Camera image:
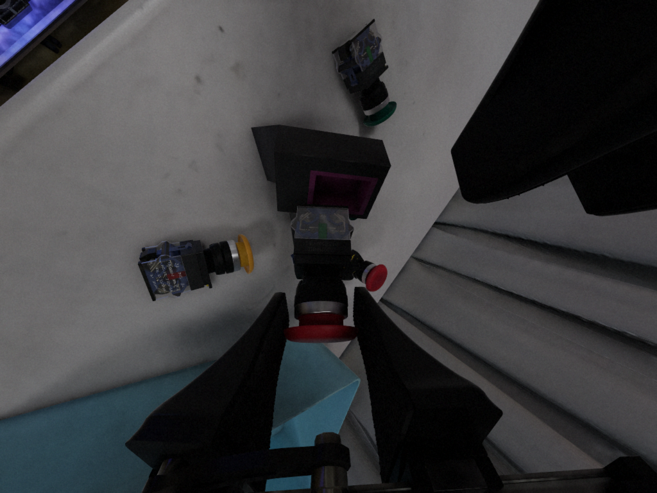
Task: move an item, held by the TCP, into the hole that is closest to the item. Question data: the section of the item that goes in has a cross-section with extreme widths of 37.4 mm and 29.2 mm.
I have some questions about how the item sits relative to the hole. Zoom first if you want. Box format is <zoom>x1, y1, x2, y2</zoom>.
<zoom>220, 160, 490, 430</zoom>
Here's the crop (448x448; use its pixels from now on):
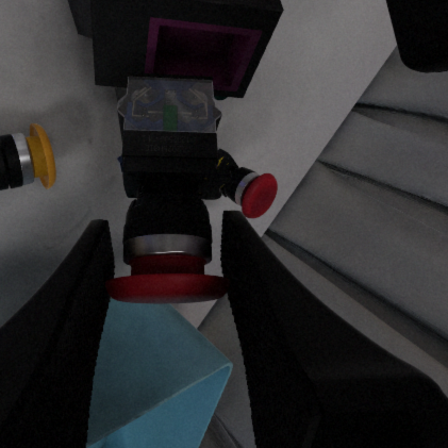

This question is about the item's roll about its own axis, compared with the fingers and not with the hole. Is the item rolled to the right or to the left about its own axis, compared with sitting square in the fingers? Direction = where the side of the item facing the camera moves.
Right

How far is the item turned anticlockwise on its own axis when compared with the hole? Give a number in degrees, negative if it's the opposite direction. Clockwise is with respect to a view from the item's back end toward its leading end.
5

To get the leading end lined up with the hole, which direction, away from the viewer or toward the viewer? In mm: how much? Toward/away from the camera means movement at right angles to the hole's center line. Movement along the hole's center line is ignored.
0.7 mm toward

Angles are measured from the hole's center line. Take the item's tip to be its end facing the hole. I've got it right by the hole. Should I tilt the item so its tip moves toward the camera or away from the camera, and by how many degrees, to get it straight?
Tip away from the camera, 6°

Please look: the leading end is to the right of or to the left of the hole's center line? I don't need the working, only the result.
Left

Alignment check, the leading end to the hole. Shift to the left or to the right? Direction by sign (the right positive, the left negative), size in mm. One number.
13.6

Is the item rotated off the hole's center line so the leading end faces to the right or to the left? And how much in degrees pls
2 deg right

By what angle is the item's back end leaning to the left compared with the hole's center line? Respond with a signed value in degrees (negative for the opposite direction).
2
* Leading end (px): (168, 97)
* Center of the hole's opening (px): (198, 58)
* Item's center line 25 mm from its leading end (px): (168, 151)
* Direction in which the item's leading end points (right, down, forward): [-0.01, -0.88, 0.47]
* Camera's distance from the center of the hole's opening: 15.7 cm
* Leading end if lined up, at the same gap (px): (201, 94)
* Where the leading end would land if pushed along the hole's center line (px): (168, 61)
